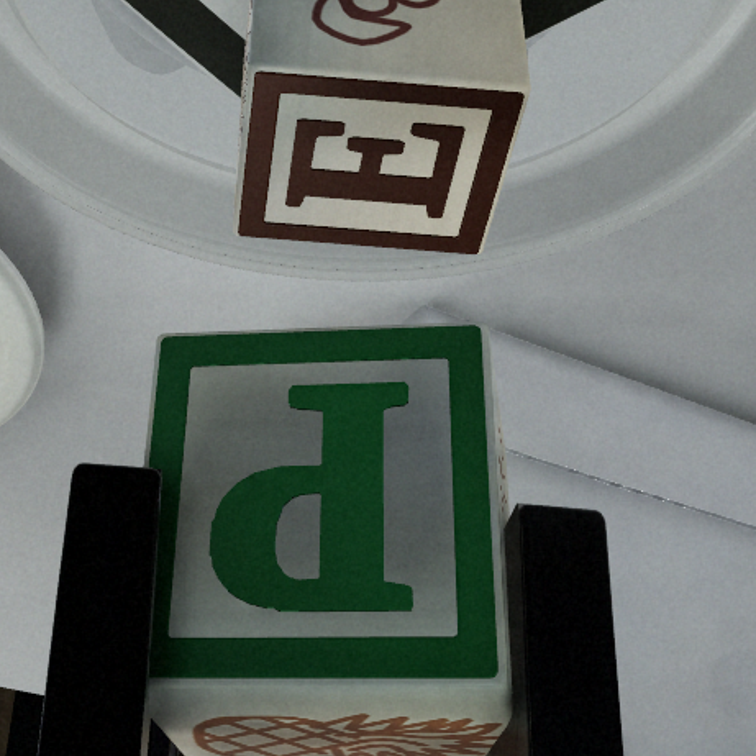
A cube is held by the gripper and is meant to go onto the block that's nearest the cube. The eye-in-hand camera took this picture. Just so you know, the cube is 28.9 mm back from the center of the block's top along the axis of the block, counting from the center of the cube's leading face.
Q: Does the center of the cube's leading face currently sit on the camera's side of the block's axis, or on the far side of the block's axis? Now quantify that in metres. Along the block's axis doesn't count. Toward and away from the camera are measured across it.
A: 0.0020 m to the camera's side
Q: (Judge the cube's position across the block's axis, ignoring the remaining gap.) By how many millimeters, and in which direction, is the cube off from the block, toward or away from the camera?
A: 2.0 mm toward the camera
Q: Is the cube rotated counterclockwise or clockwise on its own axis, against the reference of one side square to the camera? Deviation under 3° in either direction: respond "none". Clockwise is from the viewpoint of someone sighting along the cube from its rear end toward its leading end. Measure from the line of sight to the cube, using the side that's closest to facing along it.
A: counterclockwise
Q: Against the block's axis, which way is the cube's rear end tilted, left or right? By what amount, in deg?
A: 1° left
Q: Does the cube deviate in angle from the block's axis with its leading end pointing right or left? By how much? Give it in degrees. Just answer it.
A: 1° right
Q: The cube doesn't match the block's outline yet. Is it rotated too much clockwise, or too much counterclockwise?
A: It's rotated too much counterclockwise.
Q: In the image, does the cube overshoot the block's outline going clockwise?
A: No.
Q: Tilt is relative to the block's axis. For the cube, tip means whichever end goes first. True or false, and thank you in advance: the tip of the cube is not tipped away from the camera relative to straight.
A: True
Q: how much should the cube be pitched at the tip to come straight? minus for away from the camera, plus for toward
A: -7°
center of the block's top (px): (373, 169)
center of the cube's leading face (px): (341, 394)
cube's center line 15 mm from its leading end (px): (338, 555)
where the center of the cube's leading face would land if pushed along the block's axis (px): (342, 158)
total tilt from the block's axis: 7°
